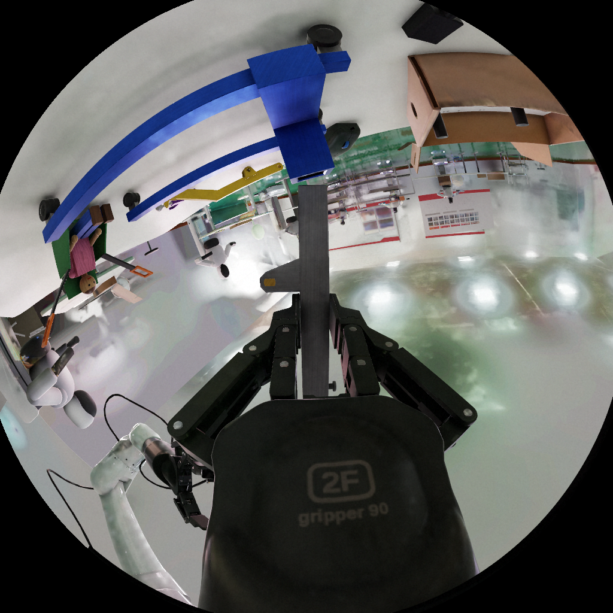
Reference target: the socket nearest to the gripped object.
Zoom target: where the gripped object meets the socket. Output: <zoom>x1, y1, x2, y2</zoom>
<zoom>250, 140, 380, 270</zoom>
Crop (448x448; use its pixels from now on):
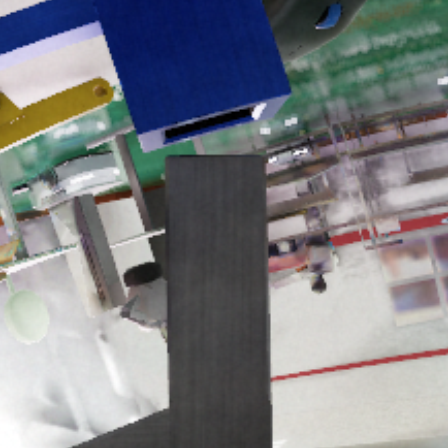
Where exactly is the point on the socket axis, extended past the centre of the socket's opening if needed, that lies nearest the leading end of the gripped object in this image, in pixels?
(225,168)
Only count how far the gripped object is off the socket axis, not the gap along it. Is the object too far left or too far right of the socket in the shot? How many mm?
Left, 2.6 mm
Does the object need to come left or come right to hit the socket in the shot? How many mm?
Right, 2.6 mm
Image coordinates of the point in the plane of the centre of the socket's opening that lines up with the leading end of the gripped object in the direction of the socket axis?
(198,124)
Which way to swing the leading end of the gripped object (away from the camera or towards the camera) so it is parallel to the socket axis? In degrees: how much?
16 degrees towards
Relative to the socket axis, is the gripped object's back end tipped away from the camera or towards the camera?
towards
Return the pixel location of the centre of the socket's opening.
(211,124)
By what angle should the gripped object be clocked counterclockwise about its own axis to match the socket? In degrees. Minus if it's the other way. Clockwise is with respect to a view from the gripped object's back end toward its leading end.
+2
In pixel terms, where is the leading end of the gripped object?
(213,169)
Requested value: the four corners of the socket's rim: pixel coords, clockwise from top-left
(163,131), (264,103), (254,119), (165,143)
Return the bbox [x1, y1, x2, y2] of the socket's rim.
[163, 103, 264, 143]
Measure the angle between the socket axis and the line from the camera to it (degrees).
82
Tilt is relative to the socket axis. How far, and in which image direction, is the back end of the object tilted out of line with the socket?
14° to the left
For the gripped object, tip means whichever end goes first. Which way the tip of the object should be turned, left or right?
It should be turned to the left.
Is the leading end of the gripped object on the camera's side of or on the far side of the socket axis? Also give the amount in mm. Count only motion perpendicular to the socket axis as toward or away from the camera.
Can't tell exactly from this view: probably between 12.0 mm to the camera's side and 3.0 mm to the far side. A closer look or another angle would help.
